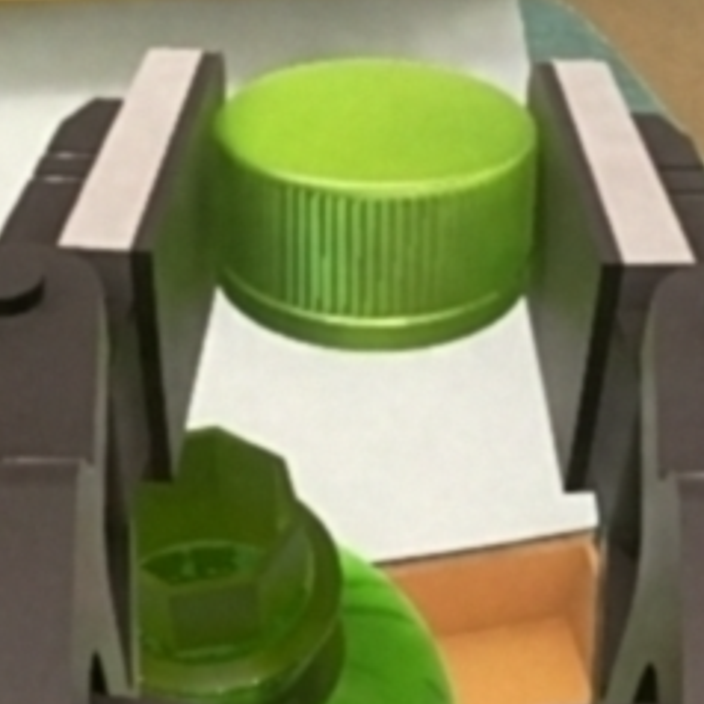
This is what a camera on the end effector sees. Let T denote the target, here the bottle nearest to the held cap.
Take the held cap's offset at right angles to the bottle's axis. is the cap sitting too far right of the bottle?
yes

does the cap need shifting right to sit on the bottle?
no

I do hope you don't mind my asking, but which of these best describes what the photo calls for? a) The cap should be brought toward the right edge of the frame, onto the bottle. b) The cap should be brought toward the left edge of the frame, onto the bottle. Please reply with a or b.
b

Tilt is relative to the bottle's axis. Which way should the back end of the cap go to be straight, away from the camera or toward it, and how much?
Toward the camera, 10 degrees.

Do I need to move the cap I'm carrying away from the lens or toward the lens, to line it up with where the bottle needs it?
I need to move it toward the lens.
